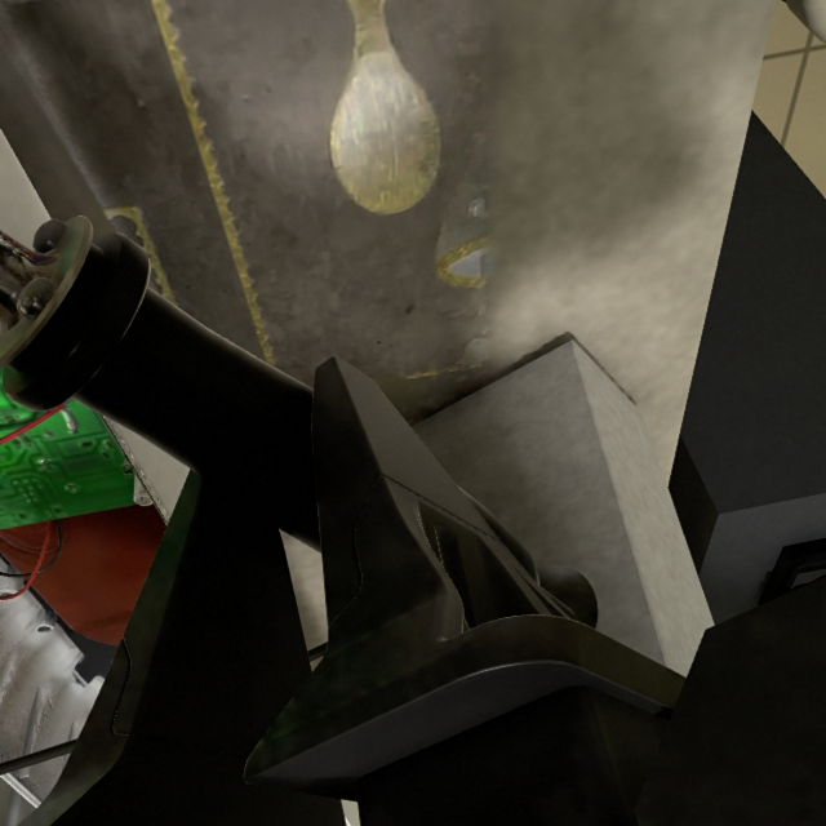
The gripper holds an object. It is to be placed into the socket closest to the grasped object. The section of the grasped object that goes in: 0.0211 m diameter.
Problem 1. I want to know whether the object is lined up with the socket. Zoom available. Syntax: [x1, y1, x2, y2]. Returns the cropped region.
[360, 436, 750, 826]
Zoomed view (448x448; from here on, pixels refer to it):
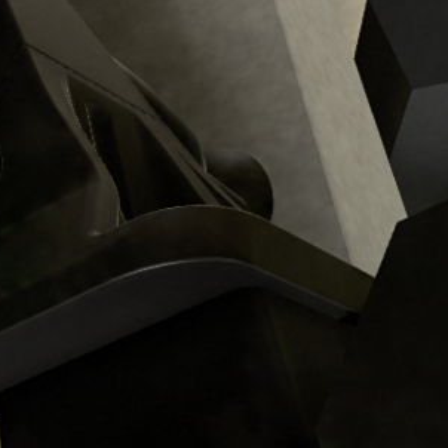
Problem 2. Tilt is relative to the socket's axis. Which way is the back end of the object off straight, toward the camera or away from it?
Away from the camera, by 4°.
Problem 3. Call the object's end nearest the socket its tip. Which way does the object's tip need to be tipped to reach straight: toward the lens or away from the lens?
Away from the lens, by 4°.
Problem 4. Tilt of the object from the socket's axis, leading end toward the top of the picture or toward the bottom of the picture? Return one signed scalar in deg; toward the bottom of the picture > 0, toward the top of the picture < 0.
1
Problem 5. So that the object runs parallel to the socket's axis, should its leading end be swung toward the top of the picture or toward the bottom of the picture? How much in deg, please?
1° up
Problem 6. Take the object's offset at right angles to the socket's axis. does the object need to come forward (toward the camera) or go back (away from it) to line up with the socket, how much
back, 15 mm
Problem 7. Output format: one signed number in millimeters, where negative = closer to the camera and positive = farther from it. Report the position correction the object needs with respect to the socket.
15
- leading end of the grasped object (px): (231, 214)
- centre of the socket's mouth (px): (217, 206)
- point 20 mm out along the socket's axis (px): (169, 179)
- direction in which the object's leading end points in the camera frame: [0.64, 0.48, 0.60]
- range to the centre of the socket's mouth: 21.9 cm
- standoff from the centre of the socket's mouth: 18 mm
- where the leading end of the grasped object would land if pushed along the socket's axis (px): (273, 238)
